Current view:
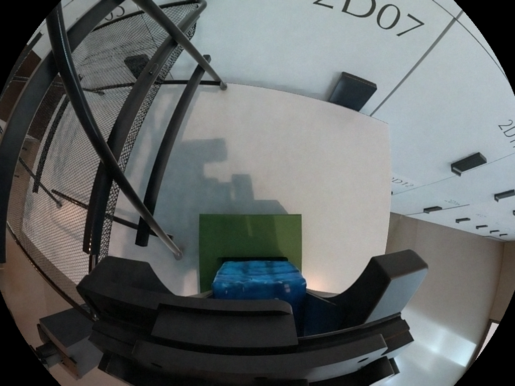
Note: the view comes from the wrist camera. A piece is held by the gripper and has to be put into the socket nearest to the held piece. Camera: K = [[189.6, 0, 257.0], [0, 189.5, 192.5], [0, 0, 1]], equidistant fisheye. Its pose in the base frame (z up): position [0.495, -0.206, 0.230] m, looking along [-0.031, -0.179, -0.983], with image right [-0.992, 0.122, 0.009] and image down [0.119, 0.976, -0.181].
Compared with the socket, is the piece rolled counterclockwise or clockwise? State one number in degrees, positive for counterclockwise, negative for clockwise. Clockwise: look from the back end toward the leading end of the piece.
1
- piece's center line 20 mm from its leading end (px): (258, 298)
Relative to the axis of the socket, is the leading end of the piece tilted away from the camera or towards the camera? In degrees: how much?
towards, 2 deg
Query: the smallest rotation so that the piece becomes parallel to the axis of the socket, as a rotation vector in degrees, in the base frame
[2, 0, 0]
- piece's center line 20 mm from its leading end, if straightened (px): (257, 297)
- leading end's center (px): (257, 290)
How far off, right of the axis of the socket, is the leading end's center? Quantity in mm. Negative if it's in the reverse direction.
5.1
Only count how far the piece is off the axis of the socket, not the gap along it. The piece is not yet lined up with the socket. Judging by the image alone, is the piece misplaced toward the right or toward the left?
Toward the right
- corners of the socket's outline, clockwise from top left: (216, 256), (288, 256), (286, 317), (218, 316)
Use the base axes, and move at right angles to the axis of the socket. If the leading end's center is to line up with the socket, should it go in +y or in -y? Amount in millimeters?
-y, 0.6 mm
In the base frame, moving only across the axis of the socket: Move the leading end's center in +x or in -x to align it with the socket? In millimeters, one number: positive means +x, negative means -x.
5.0
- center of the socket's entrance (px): (252, 289)
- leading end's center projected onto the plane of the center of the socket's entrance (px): (257, 289)
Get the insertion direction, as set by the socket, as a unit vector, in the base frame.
[0.00, 0.00, -1.00]
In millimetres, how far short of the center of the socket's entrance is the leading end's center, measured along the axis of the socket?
Can't tell exactly at this size: roughly 0 to 8 mm. A closer look would settle it.
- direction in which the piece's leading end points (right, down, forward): [-0.02, 0.15, 0.99]
